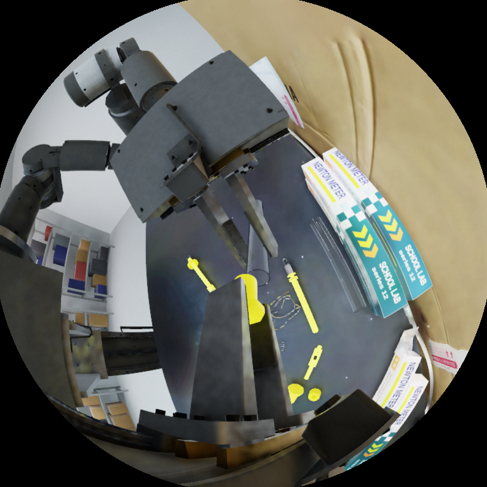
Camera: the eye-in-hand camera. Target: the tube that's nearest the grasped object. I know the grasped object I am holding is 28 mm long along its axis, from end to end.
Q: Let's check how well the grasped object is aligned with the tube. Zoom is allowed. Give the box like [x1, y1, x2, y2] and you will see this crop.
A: [180, 240, 280, 340]
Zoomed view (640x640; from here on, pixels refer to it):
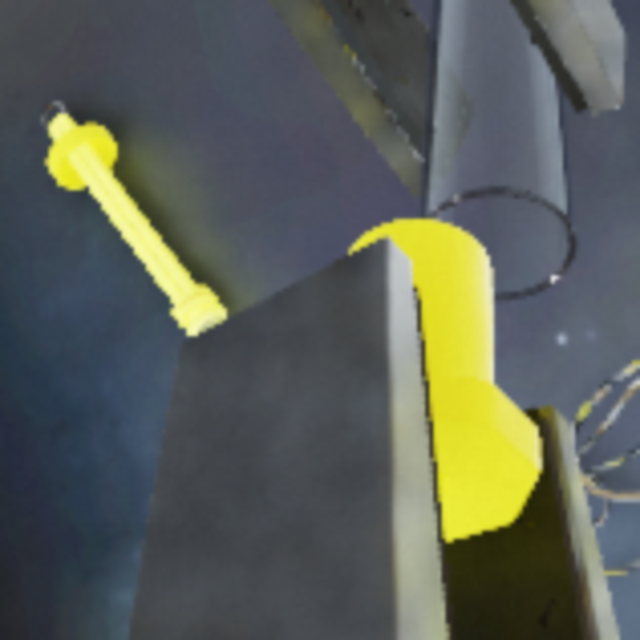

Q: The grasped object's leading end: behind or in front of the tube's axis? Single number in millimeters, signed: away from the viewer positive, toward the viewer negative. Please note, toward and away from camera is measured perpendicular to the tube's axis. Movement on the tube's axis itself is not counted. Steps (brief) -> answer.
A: Leading end at (418, 267), tube at (496, 249)
Gap along the axis ≈ 5.7 mm
Pushed straight in, it lands at (421, 231)
Its miss has a component of 16.0 px toward the viewer
Scale that way ≈ 6.0 px/mm
Offset = 16.0 / 6.0 = 2.7 mm
Final answer: -2.7
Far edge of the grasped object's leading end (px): (419, 314)
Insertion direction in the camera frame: [0.06, -0.57, 0.82]
